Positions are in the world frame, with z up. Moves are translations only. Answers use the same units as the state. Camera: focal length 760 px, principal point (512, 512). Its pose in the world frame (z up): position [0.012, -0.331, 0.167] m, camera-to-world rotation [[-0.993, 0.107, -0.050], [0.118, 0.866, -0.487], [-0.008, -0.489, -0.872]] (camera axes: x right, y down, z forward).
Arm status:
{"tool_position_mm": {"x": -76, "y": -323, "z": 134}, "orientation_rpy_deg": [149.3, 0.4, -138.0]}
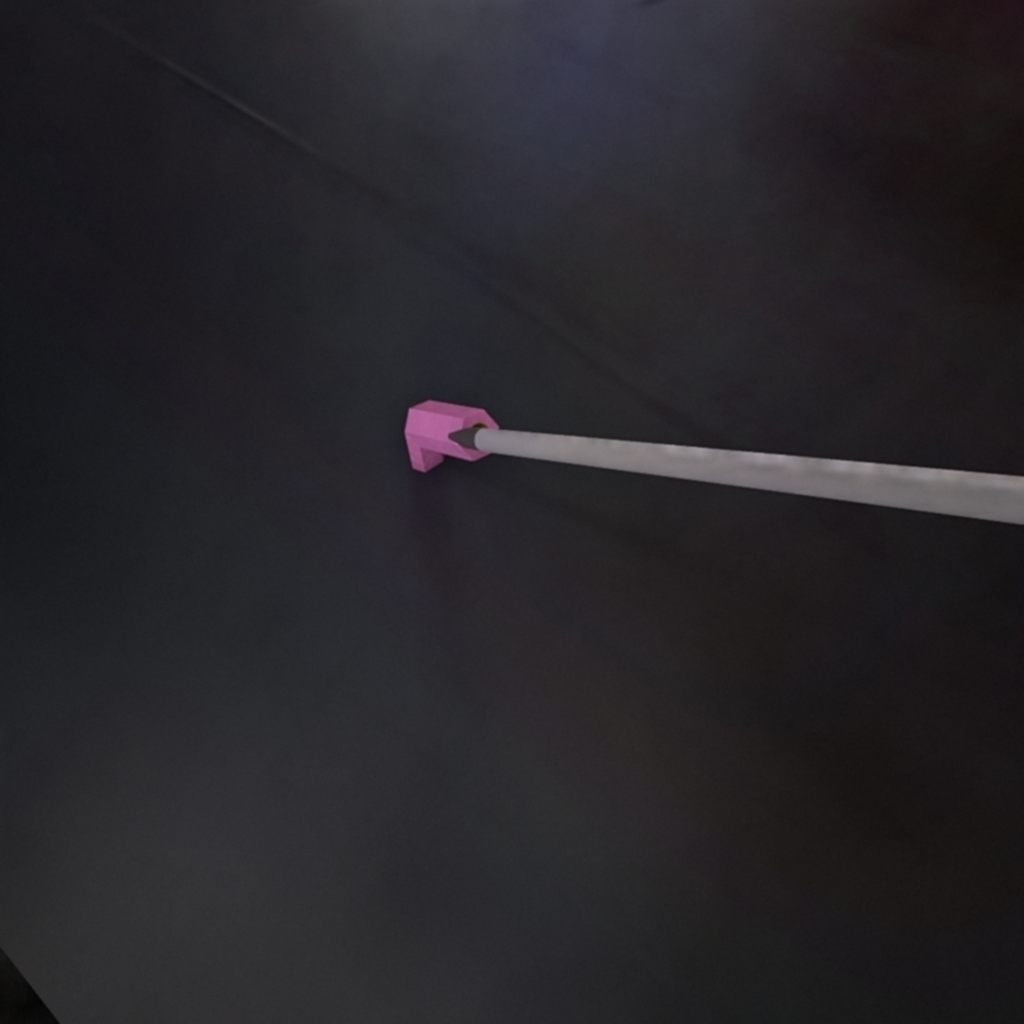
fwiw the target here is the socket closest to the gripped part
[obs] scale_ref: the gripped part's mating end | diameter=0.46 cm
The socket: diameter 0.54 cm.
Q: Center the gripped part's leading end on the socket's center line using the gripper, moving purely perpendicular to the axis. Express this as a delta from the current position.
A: {"x": -8, "y": -2, "z": -5}
